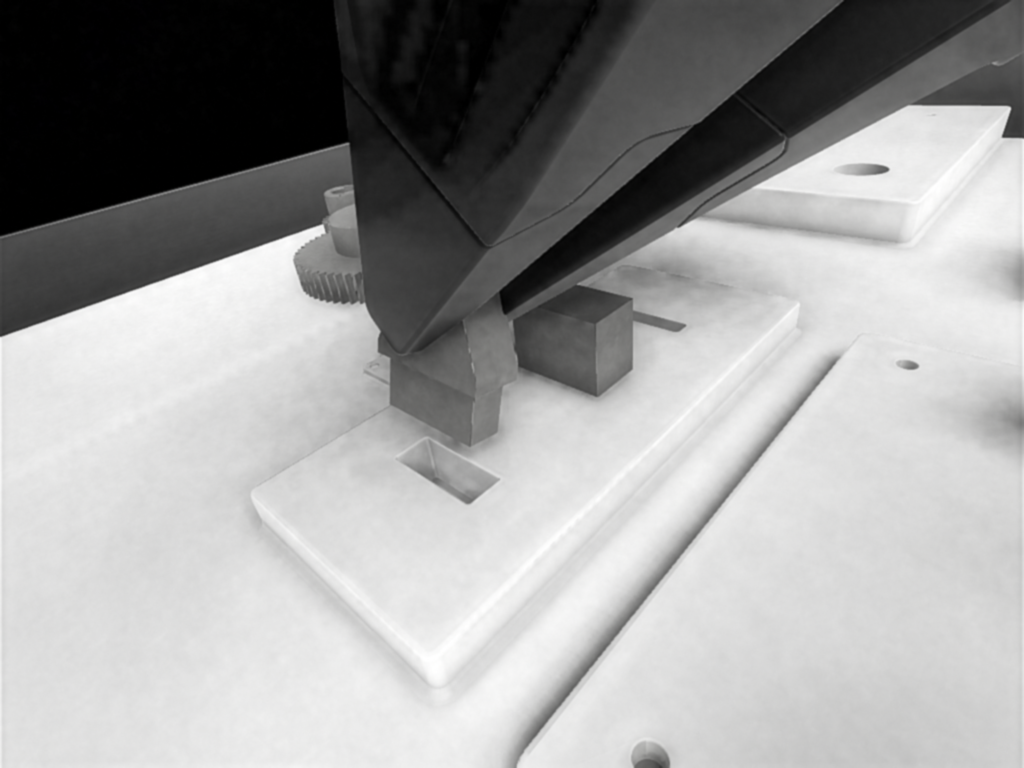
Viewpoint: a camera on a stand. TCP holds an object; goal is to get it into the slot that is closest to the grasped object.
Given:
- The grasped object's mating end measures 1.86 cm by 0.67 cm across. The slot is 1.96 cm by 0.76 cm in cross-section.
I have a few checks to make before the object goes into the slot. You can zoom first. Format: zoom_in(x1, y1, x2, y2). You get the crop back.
zoom_in(330, 270, 570, 510)
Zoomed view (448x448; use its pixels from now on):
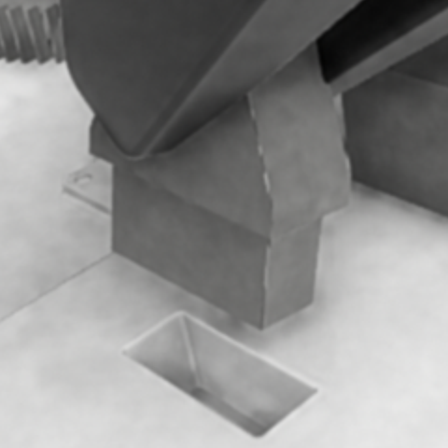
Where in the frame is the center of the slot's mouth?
(215, 368)
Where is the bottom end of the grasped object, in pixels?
(209, 275)
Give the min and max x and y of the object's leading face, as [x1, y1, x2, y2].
[110, 228, 313, 330]
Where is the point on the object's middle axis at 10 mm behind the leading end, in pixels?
(215, 172)
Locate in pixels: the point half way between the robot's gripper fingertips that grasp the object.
(173, 113)
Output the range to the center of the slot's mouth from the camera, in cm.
10.1 cm
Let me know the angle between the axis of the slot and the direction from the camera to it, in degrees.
50°
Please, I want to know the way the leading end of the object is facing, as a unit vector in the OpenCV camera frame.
[-0.11, 0.90, 0.42]
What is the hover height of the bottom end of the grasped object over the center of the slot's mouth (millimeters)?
9.6 mm
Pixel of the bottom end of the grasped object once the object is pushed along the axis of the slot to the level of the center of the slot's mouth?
(227, 358)
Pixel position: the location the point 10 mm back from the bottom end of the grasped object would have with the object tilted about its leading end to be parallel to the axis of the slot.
(187, 180)
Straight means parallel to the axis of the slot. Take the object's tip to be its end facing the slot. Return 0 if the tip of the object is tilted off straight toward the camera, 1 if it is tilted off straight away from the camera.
0
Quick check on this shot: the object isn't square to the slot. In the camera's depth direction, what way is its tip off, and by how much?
Toward the camera, 5°
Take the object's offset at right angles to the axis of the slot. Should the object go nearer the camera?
Yes
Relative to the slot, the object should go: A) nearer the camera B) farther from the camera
A
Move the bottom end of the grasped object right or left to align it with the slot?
left
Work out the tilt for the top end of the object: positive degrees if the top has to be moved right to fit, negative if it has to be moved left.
-14°
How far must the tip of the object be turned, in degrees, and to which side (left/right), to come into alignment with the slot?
14 degrees, right
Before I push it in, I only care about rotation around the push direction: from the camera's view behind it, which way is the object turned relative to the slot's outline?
Counterclockwise
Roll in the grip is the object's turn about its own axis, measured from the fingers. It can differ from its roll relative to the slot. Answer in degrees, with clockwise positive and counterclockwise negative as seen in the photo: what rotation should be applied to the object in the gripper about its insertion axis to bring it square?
+6°
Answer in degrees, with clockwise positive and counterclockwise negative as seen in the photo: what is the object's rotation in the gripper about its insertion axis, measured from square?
-6°
